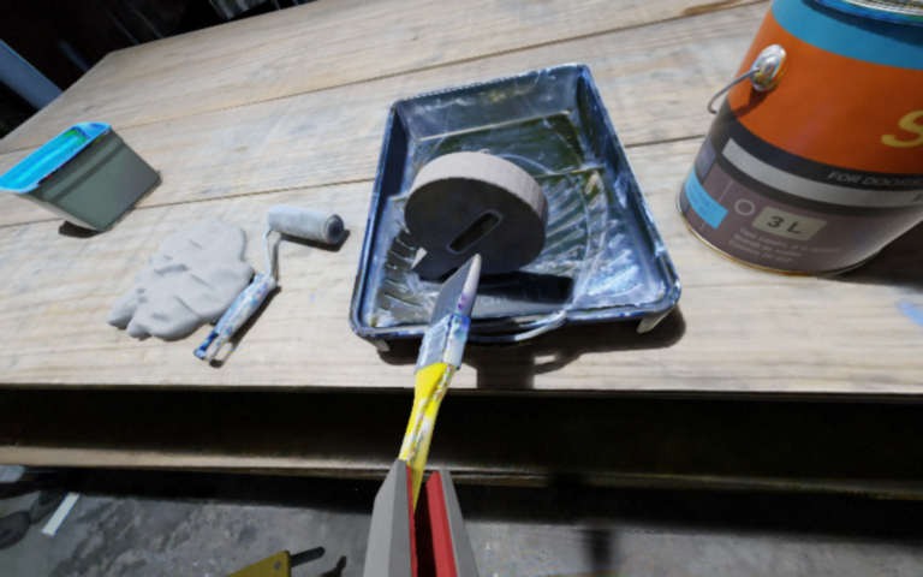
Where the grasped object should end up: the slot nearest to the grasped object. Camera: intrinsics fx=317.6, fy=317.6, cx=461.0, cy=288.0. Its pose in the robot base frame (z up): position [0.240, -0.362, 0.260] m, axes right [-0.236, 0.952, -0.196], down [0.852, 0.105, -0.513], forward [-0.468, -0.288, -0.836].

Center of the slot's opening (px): [471, 234]
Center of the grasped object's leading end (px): [461, 270]
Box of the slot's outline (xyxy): [449, 212, 499, 252]
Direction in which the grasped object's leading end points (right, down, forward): [0.21, -0.85, 0.49]
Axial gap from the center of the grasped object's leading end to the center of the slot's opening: 24 mm
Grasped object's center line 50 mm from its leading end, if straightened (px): [440, 342]
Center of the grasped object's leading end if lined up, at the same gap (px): [463, 264]
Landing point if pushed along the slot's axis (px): [469, 241]
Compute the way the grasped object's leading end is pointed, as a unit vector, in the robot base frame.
[-1.00, -0.03, -0.02]
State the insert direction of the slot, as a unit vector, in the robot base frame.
[-1.00, 0.00, 0.00]
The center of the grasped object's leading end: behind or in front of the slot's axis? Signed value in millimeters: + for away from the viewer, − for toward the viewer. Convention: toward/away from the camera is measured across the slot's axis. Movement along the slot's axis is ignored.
+9
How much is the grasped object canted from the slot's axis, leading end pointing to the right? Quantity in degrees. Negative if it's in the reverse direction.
-1
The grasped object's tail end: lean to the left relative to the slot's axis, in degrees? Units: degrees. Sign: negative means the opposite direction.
-1
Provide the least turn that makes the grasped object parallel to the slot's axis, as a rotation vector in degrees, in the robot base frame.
[0, 1, -2]
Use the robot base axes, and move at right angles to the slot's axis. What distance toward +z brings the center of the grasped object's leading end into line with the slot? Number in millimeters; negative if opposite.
+8
